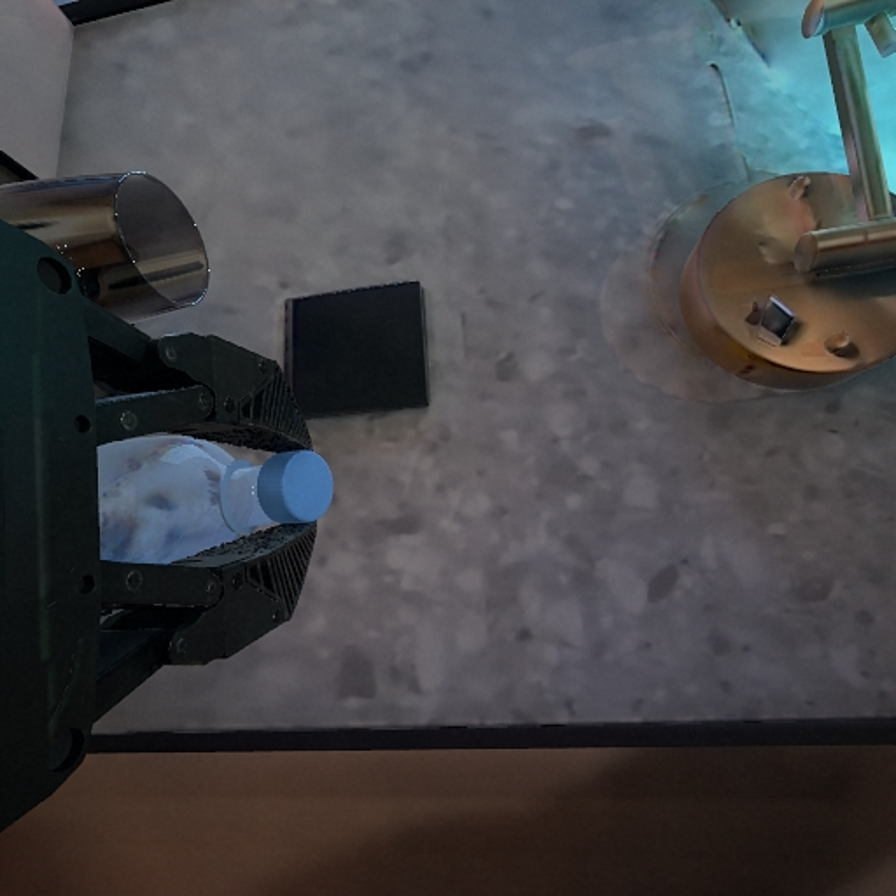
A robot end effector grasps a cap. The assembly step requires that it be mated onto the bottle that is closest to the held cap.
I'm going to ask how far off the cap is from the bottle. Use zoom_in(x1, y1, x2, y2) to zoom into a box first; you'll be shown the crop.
zoom_in(200, 420, 380, 600)
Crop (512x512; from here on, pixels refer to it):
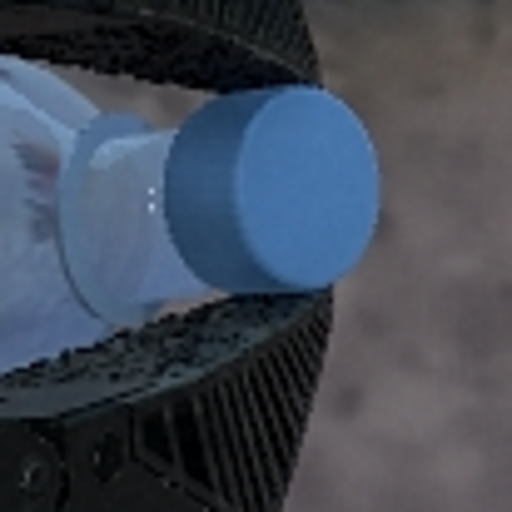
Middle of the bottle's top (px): [193, 212]
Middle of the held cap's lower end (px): [244, 193]
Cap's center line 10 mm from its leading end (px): [294, 188]
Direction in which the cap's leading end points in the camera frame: [-0.89, 0.10, 0.44]
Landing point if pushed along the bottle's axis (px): [200, 197]
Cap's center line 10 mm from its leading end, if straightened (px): [306, 187]
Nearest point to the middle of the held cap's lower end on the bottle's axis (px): [237, 208]

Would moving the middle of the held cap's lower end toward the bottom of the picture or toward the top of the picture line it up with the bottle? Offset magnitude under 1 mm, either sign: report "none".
Down

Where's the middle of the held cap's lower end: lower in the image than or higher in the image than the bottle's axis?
Higher

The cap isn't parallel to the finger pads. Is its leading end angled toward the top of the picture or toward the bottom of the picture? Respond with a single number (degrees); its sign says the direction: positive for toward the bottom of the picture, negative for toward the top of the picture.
0

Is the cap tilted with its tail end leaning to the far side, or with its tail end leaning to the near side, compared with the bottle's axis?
Near side

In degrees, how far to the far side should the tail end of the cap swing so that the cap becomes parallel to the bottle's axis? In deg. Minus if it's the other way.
18

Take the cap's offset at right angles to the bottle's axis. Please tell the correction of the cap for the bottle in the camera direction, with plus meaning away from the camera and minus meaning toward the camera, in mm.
-2.5 mm

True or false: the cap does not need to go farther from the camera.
True
